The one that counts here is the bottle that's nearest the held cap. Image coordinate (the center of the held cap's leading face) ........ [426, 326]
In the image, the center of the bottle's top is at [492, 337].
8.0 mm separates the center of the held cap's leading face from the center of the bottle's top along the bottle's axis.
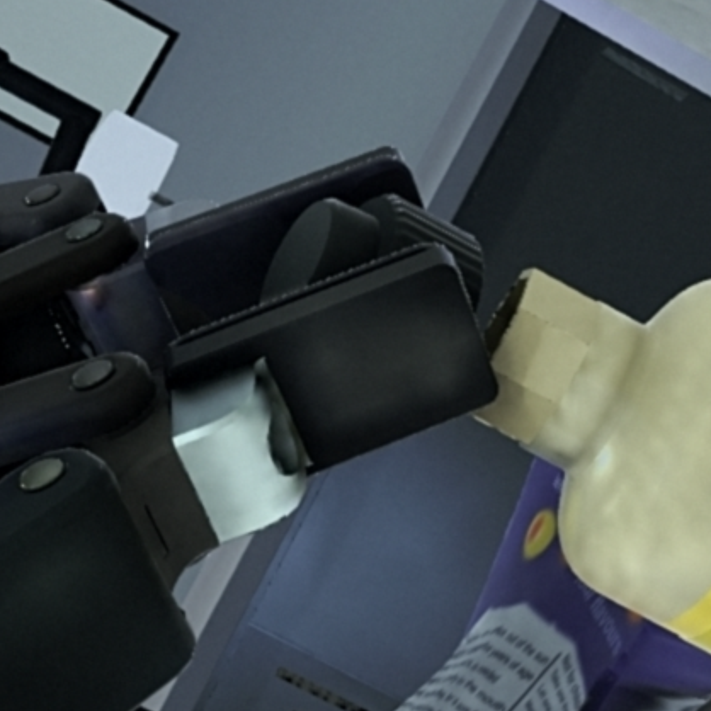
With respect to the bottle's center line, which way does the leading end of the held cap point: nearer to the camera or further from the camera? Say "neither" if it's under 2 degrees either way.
further
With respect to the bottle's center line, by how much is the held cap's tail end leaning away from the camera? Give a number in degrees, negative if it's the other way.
-18
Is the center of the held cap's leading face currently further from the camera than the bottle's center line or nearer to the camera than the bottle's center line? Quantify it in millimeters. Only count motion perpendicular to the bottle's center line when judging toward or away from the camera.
further, 4.2 mm
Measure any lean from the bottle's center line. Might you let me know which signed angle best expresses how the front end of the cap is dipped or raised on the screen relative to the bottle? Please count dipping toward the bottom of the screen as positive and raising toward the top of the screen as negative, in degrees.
-2°
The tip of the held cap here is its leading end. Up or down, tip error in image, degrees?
Up 2°
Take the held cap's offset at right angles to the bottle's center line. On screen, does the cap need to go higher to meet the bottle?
Yes
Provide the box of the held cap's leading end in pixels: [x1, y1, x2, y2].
[370, 235, 485, 420]
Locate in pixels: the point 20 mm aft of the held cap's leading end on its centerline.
[298, 263]
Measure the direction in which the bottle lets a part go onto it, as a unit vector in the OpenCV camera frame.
[0.87, 0.47, 0.12]
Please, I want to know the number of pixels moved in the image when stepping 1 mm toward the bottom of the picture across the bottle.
7.6
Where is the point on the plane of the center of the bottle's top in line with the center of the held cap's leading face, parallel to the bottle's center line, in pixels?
[478, 355]
